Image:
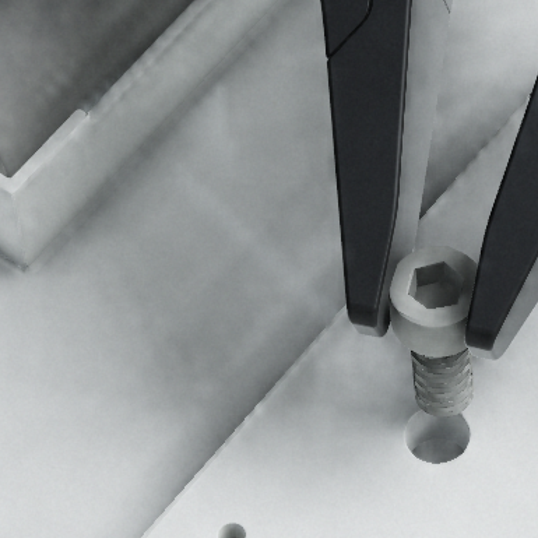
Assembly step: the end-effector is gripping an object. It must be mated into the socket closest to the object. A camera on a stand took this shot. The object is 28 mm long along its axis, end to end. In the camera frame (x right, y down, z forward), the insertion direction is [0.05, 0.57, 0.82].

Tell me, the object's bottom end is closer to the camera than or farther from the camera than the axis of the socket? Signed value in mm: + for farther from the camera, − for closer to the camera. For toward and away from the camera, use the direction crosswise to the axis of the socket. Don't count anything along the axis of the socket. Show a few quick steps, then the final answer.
Bottom at [444, 393], socket at [437, 434]
Gap along the axis ≈ 4.1 mm
Pushed straight in, it lands at [445, 408]
Its miss has a component of 25.3 px farther from the camera
Scale that way ≈ 6.27 px/mm
Offset = 25.3 / 6.27 = 4.0 mm
Answer: 4.0
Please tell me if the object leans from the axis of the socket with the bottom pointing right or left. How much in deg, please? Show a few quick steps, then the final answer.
Bottom at [444, 393]
20 mm back along its center line: [438, 318]
If it were straight, that would be at [442, 317]
The difference has a component of 3.7 px left
At about 7.49 px/mm, that's 3.7 / 7.49 = 0.5 mm
Its top leans asin(0.5 / 20) = 1° that way, so its bottom points right
Answer: right, 1 degree
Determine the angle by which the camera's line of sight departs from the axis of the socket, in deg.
30 degrees
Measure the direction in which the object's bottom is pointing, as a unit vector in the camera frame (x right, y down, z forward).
[0.07, 0.57, 0.82]
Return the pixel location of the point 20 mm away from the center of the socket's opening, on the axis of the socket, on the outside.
[434, 359]
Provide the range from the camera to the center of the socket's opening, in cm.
52.5 cm
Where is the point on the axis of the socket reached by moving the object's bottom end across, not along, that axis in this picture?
[436, 419]
